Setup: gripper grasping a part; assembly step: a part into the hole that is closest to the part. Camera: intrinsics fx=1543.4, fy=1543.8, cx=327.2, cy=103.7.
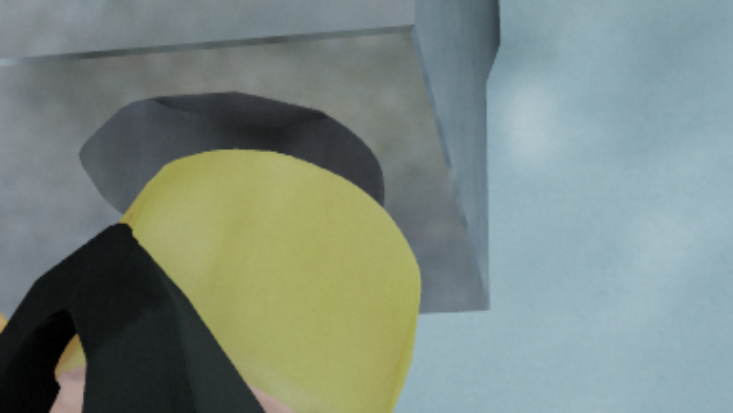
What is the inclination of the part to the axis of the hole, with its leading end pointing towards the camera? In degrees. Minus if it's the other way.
-8
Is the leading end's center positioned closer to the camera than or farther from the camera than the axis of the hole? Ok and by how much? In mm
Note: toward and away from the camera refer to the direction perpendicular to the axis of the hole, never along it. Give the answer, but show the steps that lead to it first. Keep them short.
Leading end at (284, 232), hole at (237, 175)
Gap along the axis ≈ 10.4 mm
Pushed straight in, it lands at (289, 159)
Its miss has a component of 19.4 px closer to the camera
Scale that way ≈ 3.95 px/mm
Offset = 19.4 / 3.95 = 4.9 mm
Answer: 4.9 mm closer
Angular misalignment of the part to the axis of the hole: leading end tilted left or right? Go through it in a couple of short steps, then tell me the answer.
Leading end at (284, 232)
10 mm back along its center line: (261, 298)
If it were straight, that would be at (279, 307)
The difference has a component of 19.0 px left
At about 8.44 px/mm, that's 19.0 / 8.44 = 2.3 mm
Its back end leans asin(2.3 / 10) = 13° that way, so its leading end points right
Answer: right
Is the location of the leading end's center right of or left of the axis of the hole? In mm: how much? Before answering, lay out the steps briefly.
Leading end at (284, 232), hole at (237, 175)
Gap along the axis ≈ 10.4 mm
Pushed straight in, it lands at (289, 159)
Its miss has a component of 50.2 px right
Scale that way ≈ 7.86 px/mm
Offset = 50.2 / 7.86 = 6.4 mm
Answer: 6.4 mm right
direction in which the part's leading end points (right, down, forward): [0.26, -0.72, 0.65]
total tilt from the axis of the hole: 15°
